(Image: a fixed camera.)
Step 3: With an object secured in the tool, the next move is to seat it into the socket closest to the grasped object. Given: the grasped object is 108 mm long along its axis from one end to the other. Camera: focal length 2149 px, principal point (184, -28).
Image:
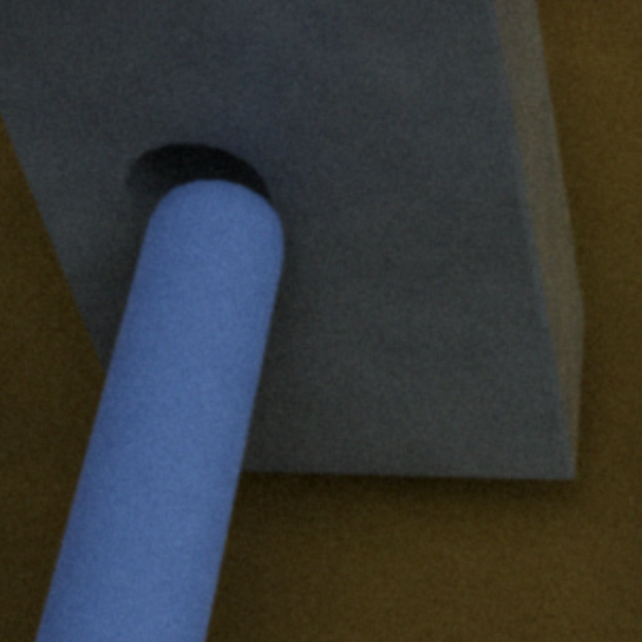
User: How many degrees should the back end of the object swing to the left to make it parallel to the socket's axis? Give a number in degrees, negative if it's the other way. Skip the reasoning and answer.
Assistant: -1
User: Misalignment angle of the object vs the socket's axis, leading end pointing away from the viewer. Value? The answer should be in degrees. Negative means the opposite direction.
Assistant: 0
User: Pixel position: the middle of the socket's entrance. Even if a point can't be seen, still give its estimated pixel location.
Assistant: (197, 191)
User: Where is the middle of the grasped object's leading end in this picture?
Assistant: (221, 216)
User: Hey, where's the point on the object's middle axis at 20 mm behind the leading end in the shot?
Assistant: (178, 393)
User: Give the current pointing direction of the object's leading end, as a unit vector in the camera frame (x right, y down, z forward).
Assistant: [0.19, -0.68, 0.71]
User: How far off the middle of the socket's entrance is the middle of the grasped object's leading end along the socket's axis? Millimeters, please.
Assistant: 2.5 mm
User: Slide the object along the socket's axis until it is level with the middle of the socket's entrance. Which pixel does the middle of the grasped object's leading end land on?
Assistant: (225, 195)
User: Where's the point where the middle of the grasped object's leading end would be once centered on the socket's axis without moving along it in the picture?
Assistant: (193, 212)
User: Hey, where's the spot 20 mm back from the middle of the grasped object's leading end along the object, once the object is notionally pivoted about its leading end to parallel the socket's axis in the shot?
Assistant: (182, 395)
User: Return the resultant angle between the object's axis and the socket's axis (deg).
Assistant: 1
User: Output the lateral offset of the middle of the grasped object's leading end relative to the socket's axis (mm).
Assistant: 2.6
